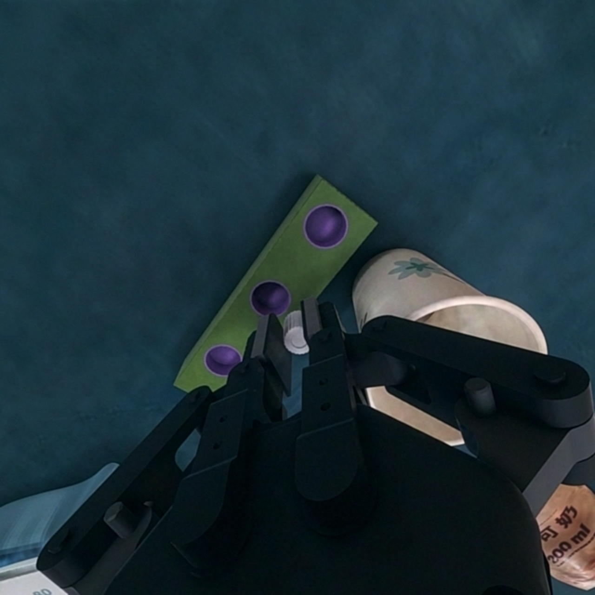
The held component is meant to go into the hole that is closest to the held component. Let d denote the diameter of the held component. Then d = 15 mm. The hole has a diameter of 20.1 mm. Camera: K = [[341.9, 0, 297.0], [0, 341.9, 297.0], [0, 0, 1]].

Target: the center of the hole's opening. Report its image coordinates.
[270, 299]

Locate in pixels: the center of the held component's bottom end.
[298, 324]

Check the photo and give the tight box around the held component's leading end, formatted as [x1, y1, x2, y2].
[283, 309, 314, 337]

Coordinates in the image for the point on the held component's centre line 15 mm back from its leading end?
[299, 338]

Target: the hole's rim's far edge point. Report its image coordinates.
[270, 316]

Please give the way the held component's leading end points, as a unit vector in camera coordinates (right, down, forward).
[-0.01, -0.35, 0.94]

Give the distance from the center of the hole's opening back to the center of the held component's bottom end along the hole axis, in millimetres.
17.5 mm

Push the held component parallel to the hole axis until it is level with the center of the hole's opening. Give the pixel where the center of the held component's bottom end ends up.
[297, 308]

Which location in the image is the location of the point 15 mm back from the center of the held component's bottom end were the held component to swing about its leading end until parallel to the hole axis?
[300, 339]

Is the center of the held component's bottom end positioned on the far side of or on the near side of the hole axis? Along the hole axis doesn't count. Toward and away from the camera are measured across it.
far side

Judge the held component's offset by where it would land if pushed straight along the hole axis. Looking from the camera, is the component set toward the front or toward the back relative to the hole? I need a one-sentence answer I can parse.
It is set toward the back.

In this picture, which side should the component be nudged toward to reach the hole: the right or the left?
It should be nudged toward the left.

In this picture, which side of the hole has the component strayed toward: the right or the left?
It has strayed toward the right.

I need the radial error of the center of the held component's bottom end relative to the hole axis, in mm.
15.5 mm
